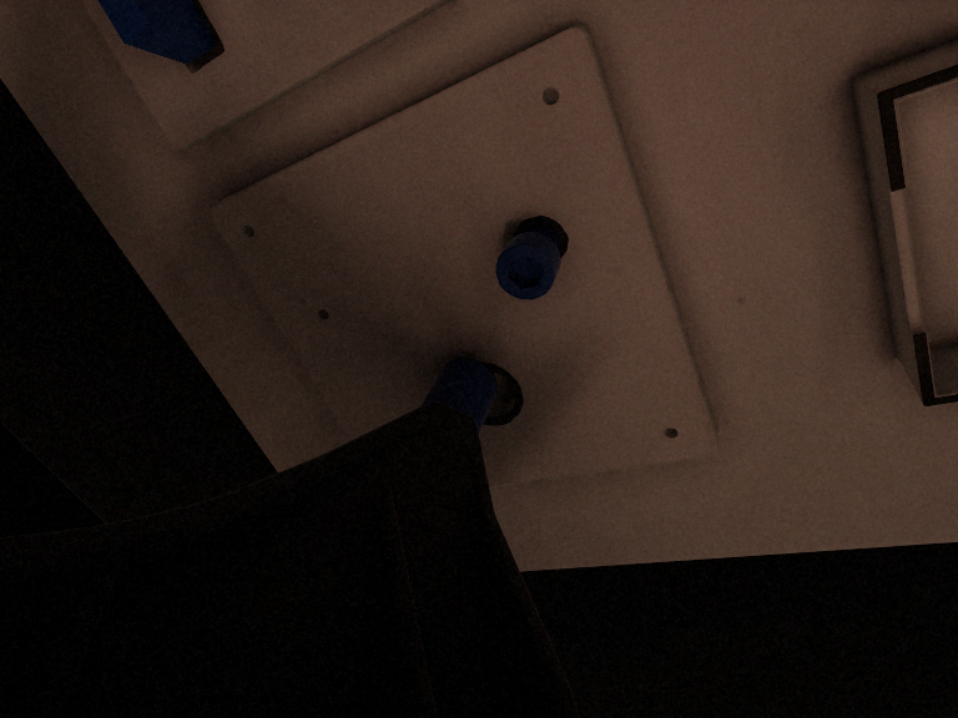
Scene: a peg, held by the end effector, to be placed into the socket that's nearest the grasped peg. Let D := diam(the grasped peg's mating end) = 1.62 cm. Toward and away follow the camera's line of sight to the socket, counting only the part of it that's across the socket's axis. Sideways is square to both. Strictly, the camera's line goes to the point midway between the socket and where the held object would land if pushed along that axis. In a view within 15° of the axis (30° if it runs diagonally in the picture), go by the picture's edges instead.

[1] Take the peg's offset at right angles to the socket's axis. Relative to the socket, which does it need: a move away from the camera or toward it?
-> away
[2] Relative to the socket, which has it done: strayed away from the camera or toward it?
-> toward
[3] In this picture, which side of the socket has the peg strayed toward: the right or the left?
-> It has strayed toward the left.
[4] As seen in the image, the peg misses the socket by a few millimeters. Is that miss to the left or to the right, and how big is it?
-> To the left, 5.8 mm
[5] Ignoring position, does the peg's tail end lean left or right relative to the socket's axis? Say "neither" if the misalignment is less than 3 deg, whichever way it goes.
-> neither
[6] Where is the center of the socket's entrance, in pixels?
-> (486, 394)
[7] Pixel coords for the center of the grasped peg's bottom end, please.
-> (469, 381)
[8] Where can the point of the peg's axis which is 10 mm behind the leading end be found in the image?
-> (458, 402)
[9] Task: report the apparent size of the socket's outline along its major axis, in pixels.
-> 60 px
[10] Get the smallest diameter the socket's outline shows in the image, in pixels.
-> 47 px
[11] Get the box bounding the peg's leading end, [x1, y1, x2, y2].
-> [441, 356, 497, 406]
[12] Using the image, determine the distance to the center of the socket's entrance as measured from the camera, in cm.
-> 17.2 cm
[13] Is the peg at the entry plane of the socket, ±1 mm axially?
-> No
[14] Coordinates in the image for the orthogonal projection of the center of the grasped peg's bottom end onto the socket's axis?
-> (481, 404)
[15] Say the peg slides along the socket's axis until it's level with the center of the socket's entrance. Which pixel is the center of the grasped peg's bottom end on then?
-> (474, 372)
